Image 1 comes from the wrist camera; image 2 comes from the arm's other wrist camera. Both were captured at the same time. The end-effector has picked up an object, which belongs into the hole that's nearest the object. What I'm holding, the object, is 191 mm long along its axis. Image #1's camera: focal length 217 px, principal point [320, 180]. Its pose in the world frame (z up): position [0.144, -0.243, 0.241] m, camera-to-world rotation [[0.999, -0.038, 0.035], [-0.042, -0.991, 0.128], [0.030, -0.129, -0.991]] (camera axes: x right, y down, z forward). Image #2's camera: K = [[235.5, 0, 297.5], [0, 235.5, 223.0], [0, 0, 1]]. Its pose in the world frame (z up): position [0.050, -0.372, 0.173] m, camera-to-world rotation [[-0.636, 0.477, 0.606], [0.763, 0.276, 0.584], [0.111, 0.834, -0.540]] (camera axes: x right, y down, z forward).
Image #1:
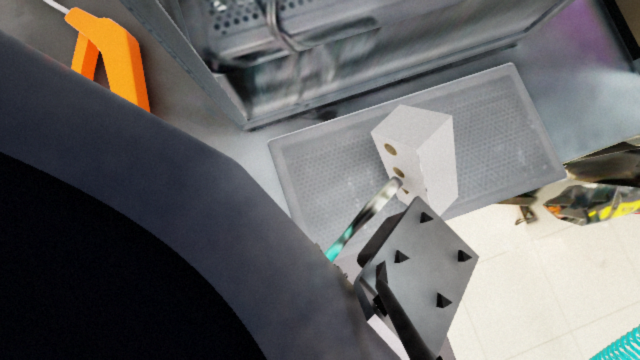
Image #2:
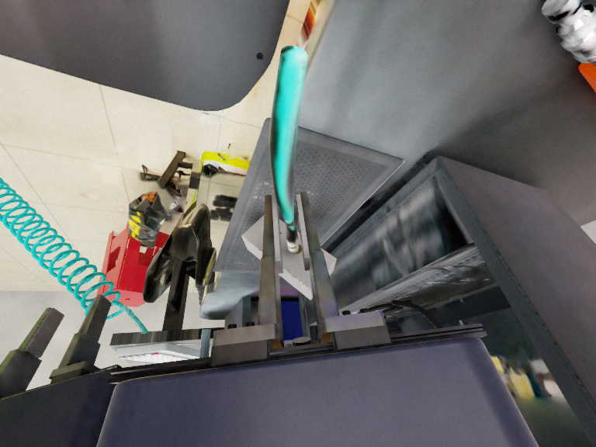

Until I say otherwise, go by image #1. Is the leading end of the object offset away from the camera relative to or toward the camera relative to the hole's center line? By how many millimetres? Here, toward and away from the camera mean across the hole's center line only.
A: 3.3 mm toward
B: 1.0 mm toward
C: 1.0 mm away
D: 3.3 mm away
A

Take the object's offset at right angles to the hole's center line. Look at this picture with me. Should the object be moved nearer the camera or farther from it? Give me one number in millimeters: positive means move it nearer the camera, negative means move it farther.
-3.3 mm

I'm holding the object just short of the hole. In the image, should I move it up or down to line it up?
up

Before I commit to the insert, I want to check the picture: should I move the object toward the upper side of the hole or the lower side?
Move it toward the upper side in the picture.

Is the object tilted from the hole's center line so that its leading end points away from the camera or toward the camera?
Away
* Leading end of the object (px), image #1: [397, 180]
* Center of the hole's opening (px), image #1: [398, 172]
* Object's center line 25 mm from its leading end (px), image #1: [378, 200]
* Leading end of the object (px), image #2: [293, 249]
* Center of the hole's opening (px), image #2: [296, 248]
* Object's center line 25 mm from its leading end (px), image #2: [293, 240]
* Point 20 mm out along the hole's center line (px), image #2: [296, 239]
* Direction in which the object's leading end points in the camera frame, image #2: [-0.01, 0.42, 0.91]
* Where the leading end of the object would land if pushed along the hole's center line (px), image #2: [293, 252]
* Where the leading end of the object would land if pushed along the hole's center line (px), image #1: [403, 174]
